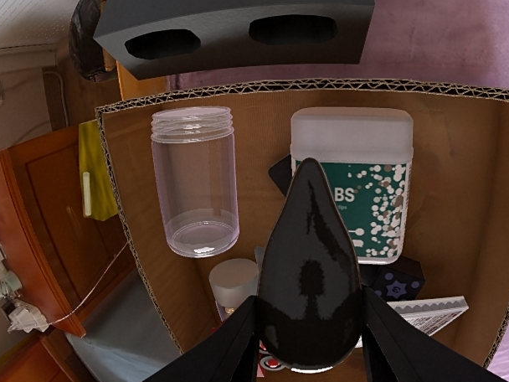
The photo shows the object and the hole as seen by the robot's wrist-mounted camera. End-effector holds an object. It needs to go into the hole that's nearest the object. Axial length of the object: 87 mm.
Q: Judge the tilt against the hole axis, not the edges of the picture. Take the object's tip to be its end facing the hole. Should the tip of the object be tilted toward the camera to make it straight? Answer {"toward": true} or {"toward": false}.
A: {"toward": true}

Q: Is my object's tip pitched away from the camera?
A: Yes.

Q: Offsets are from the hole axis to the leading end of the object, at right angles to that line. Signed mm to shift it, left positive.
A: 7 mm

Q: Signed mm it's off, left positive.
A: -7 mm

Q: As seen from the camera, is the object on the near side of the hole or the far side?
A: far
